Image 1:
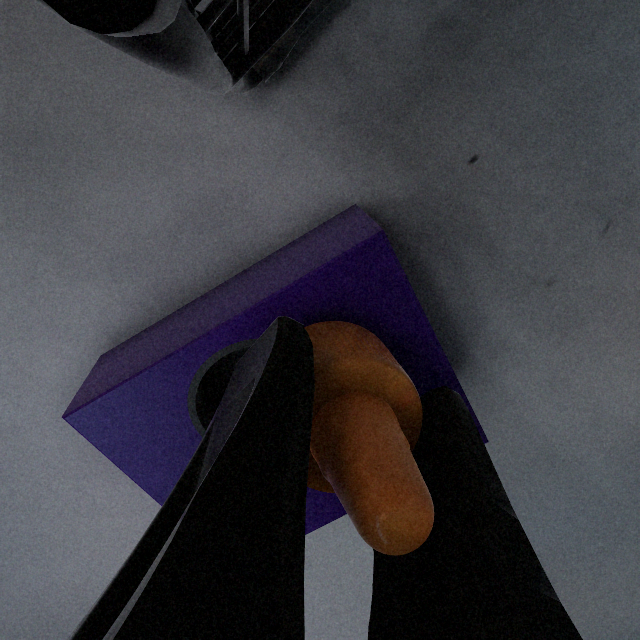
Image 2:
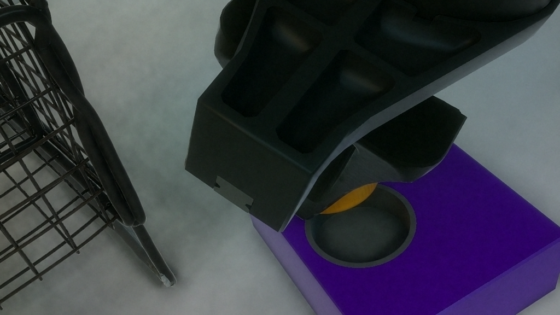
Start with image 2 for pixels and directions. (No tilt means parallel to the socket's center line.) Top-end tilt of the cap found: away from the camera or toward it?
The top end is tilted 5° away from the camera.
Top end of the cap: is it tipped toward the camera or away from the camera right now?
away
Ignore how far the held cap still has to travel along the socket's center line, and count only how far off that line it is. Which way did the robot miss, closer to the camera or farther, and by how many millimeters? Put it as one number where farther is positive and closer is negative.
+15.4 mm
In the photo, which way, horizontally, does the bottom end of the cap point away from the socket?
Right
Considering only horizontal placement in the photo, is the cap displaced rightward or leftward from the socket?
It's displaced leftward.
